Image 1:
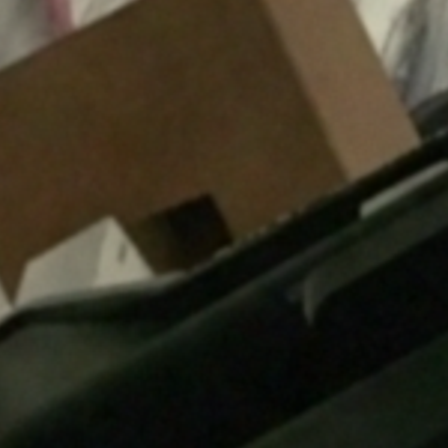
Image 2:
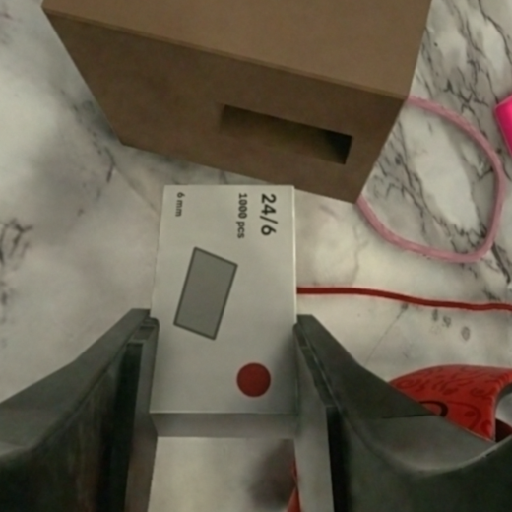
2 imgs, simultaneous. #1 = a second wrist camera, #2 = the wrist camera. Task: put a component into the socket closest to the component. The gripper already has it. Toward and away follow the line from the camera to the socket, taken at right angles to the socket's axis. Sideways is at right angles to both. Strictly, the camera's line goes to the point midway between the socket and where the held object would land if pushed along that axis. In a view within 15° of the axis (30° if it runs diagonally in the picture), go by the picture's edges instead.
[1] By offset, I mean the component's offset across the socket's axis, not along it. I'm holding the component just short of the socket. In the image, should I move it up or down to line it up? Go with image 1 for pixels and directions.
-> down
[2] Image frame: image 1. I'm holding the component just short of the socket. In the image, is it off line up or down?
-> up
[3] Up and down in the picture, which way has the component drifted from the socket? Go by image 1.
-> Up
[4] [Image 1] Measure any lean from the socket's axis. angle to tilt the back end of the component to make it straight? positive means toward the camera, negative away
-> -17°
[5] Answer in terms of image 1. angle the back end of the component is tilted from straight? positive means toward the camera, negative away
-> +17°
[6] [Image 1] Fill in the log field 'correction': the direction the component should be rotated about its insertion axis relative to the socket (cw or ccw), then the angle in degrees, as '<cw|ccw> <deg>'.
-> cw 2
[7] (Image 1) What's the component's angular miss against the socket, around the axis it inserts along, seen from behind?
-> 2 degrees counterclockwise
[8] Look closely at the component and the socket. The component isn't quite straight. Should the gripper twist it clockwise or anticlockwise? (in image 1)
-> clockwise
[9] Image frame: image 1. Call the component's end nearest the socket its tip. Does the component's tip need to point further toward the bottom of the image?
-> Yes
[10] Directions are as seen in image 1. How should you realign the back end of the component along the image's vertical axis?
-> Tilt it up
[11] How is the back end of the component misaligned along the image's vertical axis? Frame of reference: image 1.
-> Tilted down
